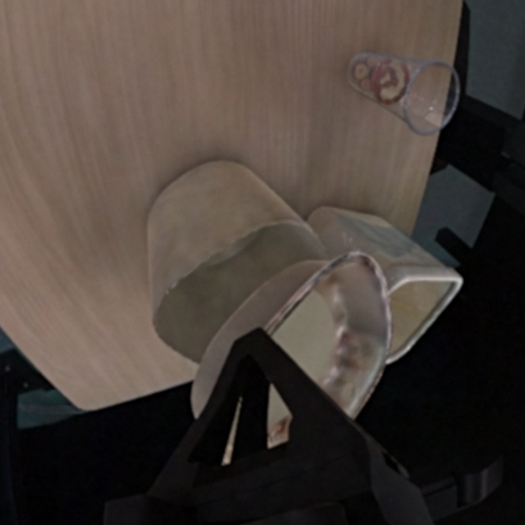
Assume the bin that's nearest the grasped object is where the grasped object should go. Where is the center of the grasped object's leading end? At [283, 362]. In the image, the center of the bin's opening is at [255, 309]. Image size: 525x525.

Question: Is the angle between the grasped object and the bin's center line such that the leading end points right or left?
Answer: left
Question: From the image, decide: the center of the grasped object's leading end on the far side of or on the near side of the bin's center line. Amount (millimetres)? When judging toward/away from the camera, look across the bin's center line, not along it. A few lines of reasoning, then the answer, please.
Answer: Leading end at [283, 362], bin at [255, 309]
Gap along the axis ≈ 58.4 mm
Pushed straight in, it lands at [250, 300]
Its miss has a component of 10.2 px to the near side
Scale that way ≈ 0.8 px/mm
Offset = 10.2 / 0.8 = 12.7 mm
Final answer: near side, 12.7 mm
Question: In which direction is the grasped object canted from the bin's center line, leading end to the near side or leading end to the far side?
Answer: far side
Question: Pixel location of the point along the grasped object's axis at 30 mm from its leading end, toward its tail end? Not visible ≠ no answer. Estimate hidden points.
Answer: [318, 384]
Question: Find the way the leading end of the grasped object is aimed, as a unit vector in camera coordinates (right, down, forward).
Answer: [-0.69, -0.26, 0.68]
